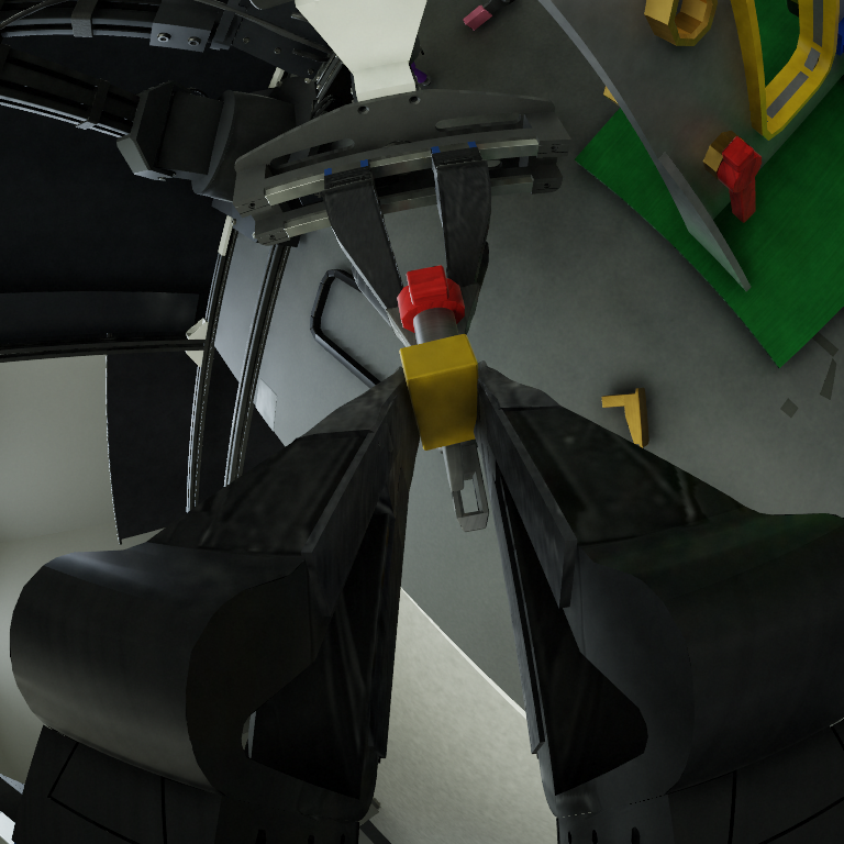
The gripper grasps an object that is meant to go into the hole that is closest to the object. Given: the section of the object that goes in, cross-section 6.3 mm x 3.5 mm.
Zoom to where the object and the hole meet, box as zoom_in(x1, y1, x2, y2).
zoom_in(400, 410, 510, 520)
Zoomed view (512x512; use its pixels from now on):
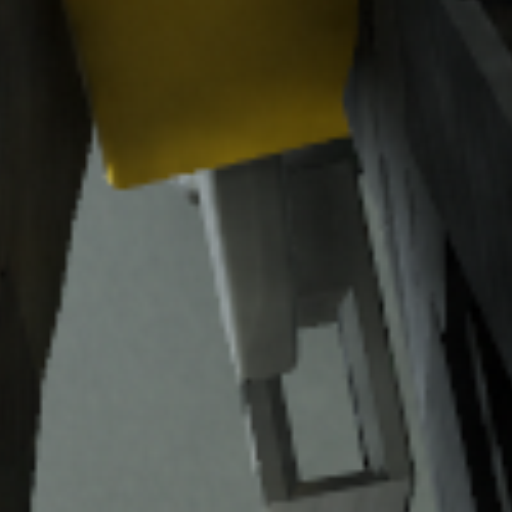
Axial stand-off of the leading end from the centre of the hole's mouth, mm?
Hard to tell when looking along the axis: roughly 0 to 12 mm. A look from the side would settle it.
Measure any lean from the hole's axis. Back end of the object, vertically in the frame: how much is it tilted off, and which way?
20°, up
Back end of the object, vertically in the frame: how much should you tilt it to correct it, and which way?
20°, down
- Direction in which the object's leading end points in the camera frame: [0.13, 0.57, 0.81]
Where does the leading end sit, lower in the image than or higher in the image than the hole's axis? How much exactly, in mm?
2.2 mm higher
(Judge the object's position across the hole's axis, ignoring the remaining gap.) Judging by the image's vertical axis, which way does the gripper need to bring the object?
Down
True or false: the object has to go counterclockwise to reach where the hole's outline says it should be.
False.
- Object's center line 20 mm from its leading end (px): [235, 158]
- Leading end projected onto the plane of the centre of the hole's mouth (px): [264, 355]
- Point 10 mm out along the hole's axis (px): [321, 375]
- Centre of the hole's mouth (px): [320, 393]
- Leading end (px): [262, 348]
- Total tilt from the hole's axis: 20°
